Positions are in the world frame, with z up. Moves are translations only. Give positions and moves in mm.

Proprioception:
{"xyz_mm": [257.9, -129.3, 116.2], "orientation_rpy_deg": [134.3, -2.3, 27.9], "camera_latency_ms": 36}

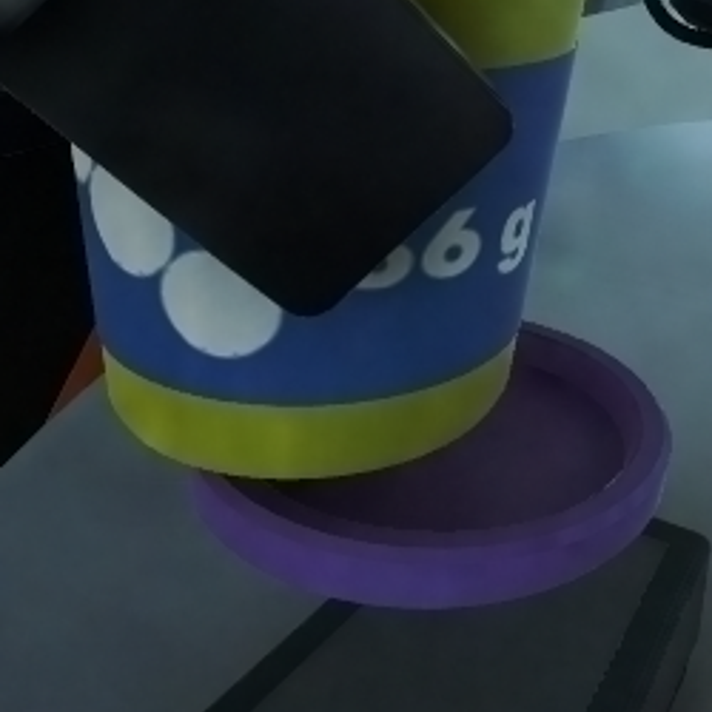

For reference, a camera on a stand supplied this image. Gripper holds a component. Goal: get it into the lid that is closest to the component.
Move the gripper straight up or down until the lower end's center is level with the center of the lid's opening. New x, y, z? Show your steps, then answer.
Now at [257.9, -129.3, 116.2]
Move by [0.0, 0.0, -5.7]
x: 257.9 + 0.0 = 257.9
y: -129.3 + 0.0 = -129.3
z: 116.2 - 5.7 = 110.5
Final answer: [257.9, -129.3, 110.5]
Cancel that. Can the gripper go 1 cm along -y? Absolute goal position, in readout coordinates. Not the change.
[257.9, -139.3, 116.2]
